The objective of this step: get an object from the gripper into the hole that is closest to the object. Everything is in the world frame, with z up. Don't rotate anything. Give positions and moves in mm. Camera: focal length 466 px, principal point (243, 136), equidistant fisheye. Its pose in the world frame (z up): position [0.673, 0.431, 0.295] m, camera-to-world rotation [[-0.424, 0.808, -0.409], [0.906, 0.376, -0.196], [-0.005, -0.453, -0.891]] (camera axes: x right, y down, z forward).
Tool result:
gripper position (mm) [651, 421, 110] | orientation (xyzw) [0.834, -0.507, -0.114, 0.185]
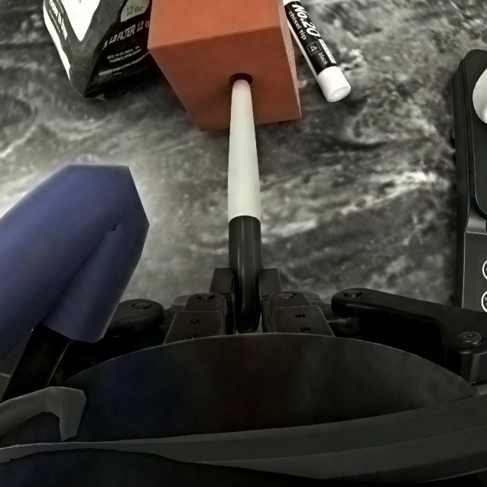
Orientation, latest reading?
[0.834, -0.507, -0.114, 0.185]
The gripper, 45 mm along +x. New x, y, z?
[696, 421, 110]
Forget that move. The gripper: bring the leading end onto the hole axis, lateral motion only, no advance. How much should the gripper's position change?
[0, 0, 0]
